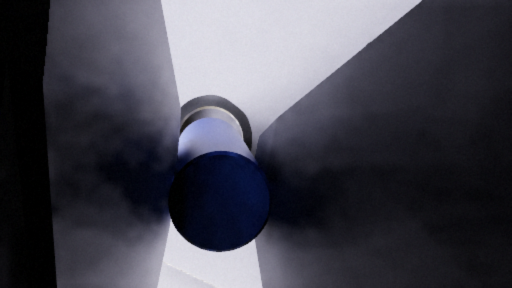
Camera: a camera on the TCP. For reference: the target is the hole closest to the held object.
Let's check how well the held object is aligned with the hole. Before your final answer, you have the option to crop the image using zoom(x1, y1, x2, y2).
zoom(120, 70, 300, 250)
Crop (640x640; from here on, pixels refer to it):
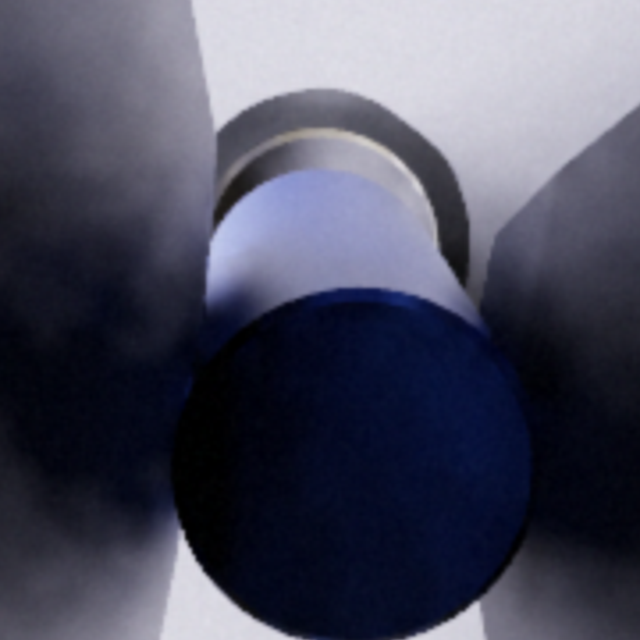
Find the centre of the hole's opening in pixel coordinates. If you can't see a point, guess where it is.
[318, 246]
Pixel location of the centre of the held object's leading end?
[321, 284]
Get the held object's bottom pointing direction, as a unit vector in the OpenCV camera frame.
[-0.12, -0.15, 0.98]
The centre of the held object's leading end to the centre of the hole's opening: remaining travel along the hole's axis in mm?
Hard to tell when looking along the axis: probably 0 to 13 mm. A side view would settle it.
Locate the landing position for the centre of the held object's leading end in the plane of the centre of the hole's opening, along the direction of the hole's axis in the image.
[323, 285]
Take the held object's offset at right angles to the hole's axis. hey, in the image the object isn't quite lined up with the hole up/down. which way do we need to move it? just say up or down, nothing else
up
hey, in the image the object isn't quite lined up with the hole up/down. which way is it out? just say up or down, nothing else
down
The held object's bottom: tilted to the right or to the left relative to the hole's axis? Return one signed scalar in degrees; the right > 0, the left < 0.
-3.1
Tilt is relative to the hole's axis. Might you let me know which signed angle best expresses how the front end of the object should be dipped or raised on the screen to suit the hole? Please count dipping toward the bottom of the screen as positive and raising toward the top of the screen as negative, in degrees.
+10.2°
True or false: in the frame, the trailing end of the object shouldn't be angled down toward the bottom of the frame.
True
